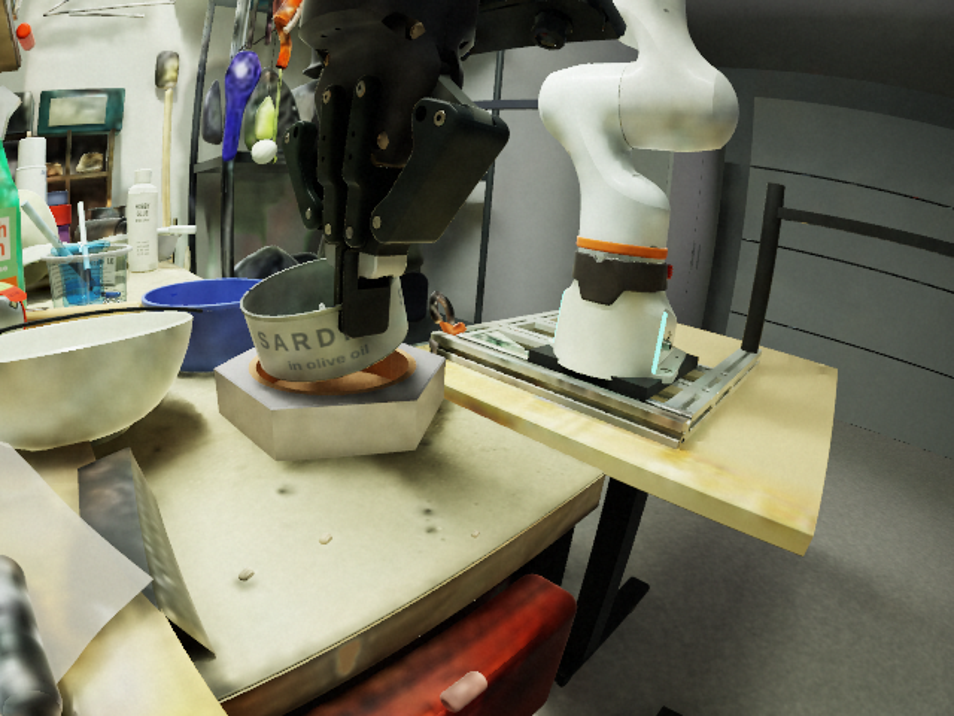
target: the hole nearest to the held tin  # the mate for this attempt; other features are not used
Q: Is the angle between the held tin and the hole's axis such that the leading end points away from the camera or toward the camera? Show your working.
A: If it were straight, the held tin would be seen about 73° from end-on
It's seen about 65° from end-on
Its tail end leans 73 - 65 = 8° toward the camera, so its leading end points away from the camera
So: away
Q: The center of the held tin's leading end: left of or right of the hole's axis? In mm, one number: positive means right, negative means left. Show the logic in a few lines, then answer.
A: Leading end at x=333, y=342, hole at x=332, y=362
Gap along the axis ≈ 11.0 mm
Pushed straight in, it lands at x=333, y=361
Its miss has a component of 1.6 px right
Scale that way ≈ 1.83 px/mm
Offset = 1.6 / 1.83 = 0.9 mm
So: 0.9
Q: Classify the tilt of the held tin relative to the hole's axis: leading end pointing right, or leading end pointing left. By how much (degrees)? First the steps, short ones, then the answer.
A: Leading end at x=333, y=342
30 mm back along its center line: x=321, y=290
If it were straight, that would be at x=334, y=286
The difference has a component of 12.9 px left
At about 1.93 px/mm, that's 12.9 / 1.93 = 6.7 mm
Its tail end leans asin(6.7 / 30) = 13° that way, so its leading end points right
So: right, 13°
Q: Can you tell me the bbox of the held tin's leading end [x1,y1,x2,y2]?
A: [262, 310, 407, 383]
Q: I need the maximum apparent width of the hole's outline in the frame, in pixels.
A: 153 px
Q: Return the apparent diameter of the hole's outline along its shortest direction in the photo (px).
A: 51 px
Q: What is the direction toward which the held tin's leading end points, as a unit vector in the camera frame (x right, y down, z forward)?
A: [0.09, 0.86, 0.49]
